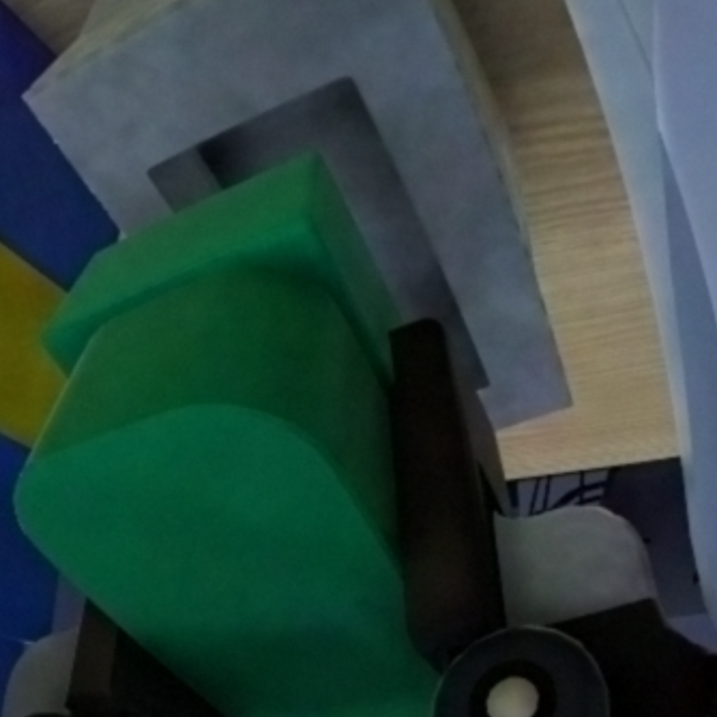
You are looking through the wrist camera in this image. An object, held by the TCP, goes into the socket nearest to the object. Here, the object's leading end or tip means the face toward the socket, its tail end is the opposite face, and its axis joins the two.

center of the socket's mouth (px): [339, 288]
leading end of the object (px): [314, 400]
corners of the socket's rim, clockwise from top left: [144, 171], [350, 73], [491, 386], [331, 437]
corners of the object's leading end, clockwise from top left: [91, 255], [318, 147], [489, 513], [311, 562]
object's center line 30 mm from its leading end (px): [299, 581]
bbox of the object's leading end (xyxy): [91, 147, 489, 562]
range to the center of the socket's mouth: 11.3 cm
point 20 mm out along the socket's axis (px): [343, 374]
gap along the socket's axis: 2.52 cm
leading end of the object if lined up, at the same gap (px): [344, 400]
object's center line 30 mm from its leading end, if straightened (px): [313, 600]
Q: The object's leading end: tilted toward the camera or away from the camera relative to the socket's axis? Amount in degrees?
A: away, 7 degrees
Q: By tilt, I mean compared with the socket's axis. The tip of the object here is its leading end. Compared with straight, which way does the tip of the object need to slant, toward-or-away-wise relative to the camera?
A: Toward the camera
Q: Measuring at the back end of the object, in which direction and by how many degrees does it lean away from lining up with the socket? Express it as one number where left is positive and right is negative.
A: +3°
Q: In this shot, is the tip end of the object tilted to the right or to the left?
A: It's tilted to the right.
